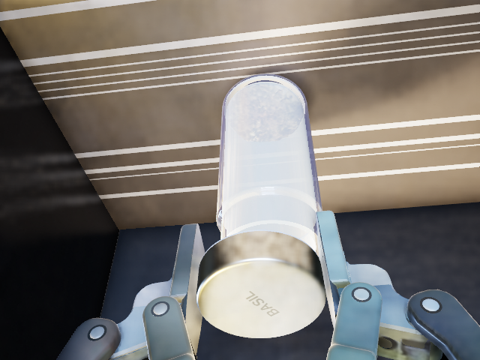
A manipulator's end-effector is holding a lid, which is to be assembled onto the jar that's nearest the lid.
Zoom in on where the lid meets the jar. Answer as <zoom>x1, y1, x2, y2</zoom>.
<zoom>140, 150, 350, 360</zoom>
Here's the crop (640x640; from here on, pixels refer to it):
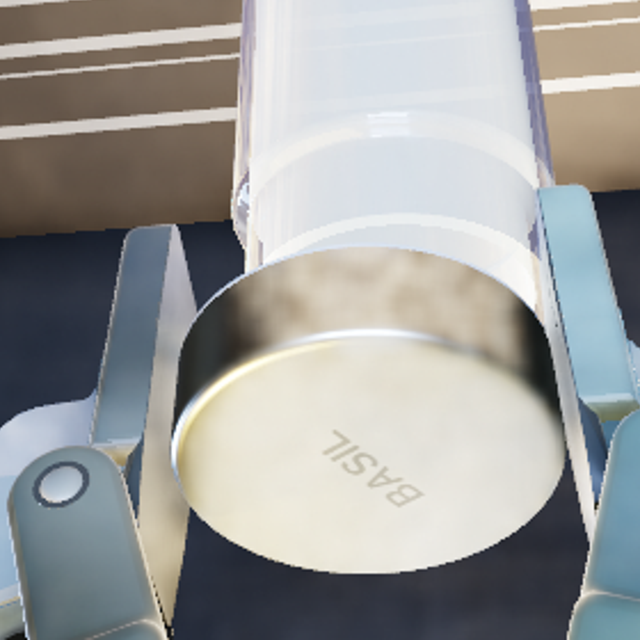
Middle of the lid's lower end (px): (364, 372)
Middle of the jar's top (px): (394, 228)
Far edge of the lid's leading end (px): (370, 483)
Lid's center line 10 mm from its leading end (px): (367, 440)
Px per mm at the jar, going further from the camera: 4.4
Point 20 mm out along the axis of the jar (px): (400, 359)
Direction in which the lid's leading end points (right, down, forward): [0.01, -0.63, 0.78]
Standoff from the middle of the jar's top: 24 mm
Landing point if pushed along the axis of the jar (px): (360, 209)
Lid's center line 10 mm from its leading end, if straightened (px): (366, 448)
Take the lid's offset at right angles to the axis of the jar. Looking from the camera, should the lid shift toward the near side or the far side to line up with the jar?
Far side
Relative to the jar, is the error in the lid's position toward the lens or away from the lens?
Toward the lens
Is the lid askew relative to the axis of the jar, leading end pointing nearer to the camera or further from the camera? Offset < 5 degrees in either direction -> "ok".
Further
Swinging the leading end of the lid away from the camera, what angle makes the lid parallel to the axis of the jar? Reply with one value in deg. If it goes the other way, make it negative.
-9
